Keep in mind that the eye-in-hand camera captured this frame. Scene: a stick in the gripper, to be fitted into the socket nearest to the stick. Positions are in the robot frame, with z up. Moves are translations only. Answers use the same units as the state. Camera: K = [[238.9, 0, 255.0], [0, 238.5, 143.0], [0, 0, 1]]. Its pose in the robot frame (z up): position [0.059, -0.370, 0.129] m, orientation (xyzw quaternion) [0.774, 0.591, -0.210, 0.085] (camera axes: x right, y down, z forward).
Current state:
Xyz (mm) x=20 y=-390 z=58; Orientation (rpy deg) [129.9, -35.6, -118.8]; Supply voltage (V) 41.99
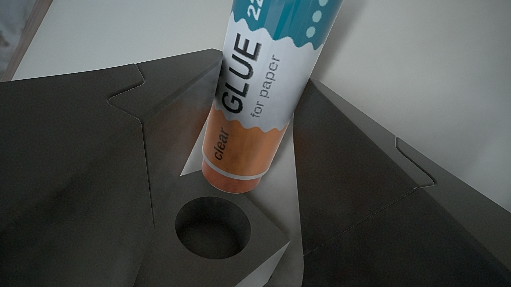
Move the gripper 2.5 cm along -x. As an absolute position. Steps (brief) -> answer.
Now at x=20 y=-390 z=58
Move by x=-25 y=0 z=0
x: 20 - 25 = -5
y: -390 + 0 = -390
z: 58 + 0 = 58
Answer: x=-5 y=-390 z=58
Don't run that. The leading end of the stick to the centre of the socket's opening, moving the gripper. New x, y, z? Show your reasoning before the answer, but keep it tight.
Now at x=20 y=-390 z=58
Move by x=19 y=-5 z=10
x: 20 + 19 = 39
y: -390 - 5 = -395
z: 58 + 10 = 68
Answer: x=39 y=-395 z=68
